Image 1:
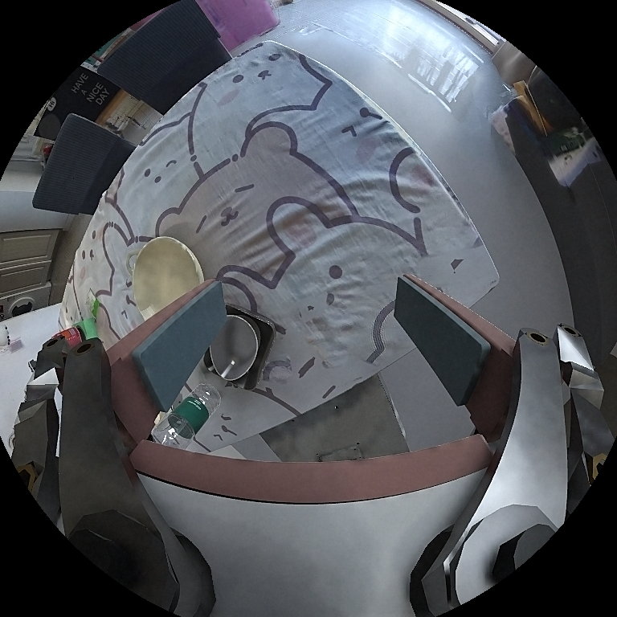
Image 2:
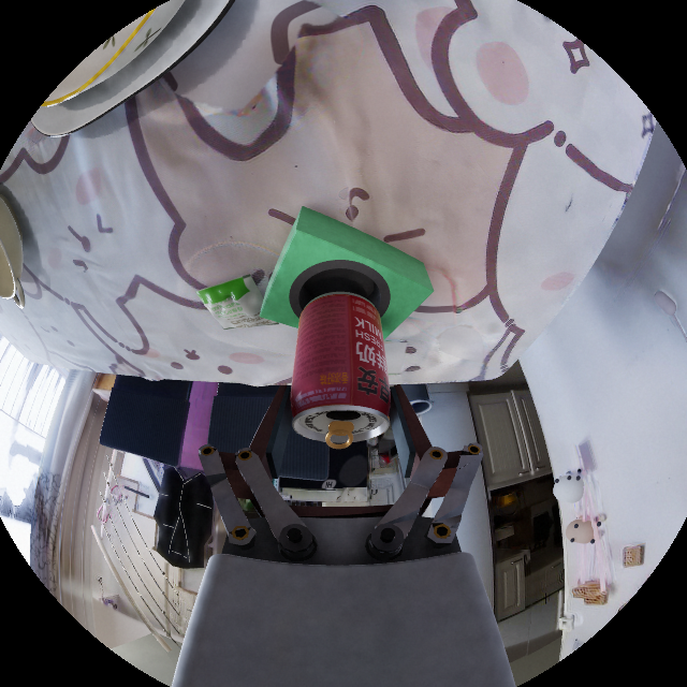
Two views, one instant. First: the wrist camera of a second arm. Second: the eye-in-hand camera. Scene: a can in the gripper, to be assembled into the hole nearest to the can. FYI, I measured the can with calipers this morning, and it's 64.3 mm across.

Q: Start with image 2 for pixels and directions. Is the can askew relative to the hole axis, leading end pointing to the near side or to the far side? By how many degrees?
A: 2° to the far side
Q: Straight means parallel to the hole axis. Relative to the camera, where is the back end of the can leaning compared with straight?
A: Toward the camera
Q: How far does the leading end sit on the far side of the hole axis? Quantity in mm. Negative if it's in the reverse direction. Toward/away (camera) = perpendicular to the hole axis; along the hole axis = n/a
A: 10.1
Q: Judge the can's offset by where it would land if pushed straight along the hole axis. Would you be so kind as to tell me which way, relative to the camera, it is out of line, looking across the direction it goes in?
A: Away from the camera
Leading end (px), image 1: (76, 336)
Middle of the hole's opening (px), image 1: (81, 338)
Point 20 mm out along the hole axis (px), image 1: (76, 340)
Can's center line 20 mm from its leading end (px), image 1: (72, 338)
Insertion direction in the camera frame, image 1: [0.14, -0.23, 0.96]
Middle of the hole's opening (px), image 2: (339, 301)
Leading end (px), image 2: (339, 321)
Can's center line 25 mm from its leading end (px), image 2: (340, 346)
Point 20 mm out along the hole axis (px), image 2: (339, 319)
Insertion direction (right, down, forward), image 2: [-0.01, -0.80, 0.60]
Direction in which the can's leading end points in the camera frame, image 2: [-0.01, -0.78, 0.62]
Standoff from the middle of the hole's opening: 12.6 mm
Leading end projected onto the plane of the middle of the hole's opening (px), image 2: (339, 309)
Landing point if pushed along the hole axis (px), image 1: (80, 335)
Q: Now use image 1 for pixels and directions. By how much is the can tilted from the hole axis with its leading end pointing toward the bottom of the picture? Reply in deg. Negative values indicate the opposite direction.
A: -2
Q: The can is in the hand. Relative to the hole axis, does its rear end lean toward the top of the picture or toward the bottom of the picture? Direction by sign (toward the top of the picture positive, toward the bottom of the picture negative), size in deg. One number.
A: -2
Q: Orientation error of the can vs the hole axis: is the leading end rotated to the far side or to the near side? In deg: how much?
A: 1° to the far side
